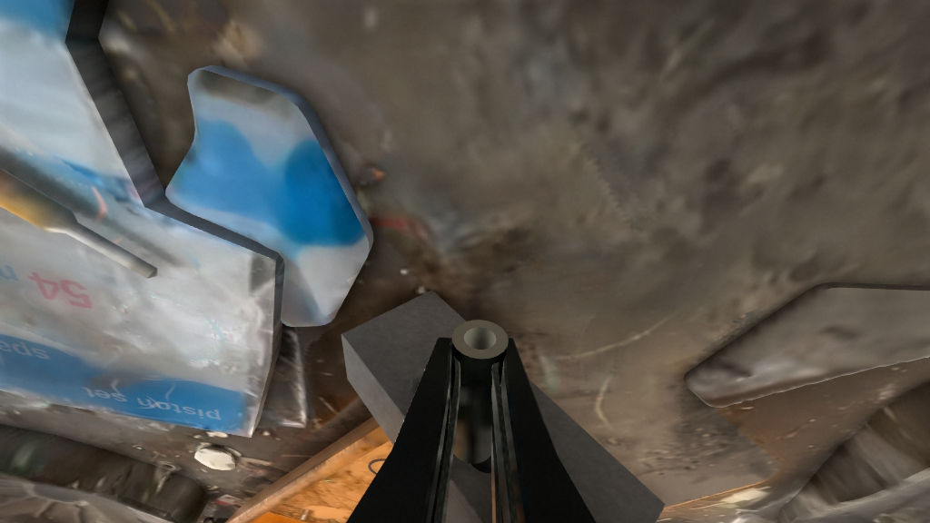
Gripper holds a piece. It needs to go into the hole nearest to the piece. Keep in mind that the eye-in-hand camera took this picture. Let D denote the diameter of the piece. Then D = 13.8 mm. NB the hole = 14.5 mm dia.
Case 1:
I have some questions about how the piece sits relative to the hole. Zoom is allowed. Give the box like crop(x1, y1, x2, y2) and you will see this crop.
crop(330, 263, 590, 523)
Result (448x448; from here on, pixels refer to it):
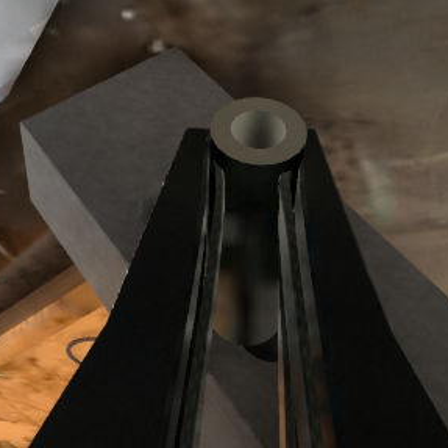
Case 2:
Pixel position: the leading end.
(245,306)
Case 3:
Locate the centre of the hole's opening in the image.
(269,322)
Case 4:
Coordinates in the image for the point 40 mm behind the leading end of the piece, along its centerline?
(257,139)
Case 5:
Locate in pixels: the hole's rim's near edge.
(259,359)
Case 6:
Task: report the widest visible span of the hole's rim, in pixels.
78 px
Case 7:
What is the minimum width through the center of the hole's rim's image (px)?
70 px
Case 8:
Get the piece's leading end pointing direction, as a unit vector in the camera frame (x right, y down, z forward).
[-0.03, 0.86, 0.51]
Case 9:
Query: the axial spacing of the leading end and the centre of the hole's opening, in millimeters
14 mm
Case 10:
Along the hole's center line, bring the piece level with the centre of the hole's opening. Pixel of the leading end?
(235,342)
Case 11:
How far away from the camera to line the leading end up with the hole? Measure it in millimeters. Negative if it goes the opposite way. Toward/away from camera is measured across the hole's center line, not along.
6
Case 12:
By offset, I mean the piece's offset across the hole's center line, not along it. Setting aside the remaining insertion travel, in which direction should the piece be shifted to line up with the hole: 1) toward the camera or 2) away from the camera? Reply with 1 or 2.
2
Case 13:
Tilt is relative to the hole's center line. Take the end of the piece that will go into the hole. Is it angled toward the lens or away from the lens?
Toward the lens
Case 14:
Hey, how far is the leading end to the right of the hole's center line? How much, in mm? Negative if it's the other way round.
-5
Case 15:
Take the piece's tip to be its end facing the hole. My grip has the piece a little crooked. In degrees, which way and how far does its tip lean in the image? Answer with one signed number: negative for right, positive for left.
-7°
